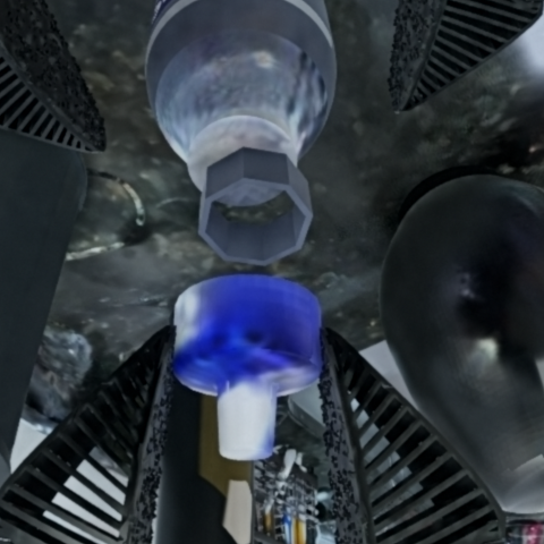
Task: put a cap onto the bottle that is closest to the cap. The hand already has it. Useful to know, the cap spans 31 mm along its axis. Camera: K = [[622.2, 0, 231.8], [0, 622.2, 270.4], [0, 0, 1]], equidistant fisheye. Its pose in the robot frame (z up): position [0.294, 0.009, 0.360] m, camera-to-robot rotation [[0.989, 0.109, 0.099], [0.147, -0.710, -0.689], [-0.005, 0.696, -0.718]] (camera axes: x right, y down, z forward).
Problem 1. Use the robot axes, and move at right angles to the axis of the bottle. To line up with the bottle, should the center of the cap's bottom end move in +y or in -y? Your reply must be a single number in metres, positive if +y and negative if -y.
0.011
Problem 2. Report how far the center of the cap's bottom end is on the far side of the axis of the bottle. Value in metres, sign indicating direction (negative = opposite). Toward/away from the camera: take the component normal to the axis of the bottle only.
0.011
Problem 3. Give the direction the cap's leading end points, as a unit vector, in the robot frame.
[-0.03, 0.28, -0.96]
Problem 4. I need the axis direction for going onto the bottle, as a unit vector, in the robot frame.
[0.00, 0.00, -1.00]
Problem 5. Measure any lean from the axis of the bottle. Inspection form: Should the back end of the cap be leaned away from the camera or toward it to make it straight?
The back end should be leaned 16° toward the camera.
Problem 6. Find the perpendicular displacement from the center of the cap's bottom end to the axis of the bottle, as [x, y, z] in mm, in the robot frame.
[-0.1, 10.7, 0.0]
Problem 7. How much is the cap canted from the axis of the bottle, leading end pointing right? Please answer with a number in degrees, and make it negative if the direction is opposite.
1
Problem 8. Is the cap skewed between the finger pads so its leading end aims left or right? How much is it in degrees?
0°
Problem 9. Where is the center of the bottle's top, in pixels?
(254,224)
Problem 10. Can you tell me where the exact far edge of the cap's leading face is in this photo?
(249,337)
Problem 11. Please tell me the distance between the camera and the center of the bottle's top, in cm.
13.2 cm
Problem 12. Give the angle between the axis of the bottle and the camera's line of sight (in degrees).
40°
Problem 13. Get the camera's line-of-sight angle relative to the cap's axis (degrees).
64°
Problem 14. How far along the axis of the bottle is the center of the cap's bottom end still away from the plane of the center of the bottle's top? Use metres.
0.014 m
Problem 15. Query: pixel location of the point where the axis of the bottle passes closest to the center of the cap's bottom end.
(256,271)
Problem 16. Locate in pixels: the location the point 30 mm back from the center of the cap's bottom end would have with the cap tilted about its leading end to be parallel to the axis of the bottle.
(249,433)
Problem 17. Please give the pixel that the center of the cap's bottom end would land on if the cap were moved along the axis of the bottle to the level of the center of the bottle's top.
(246,260)
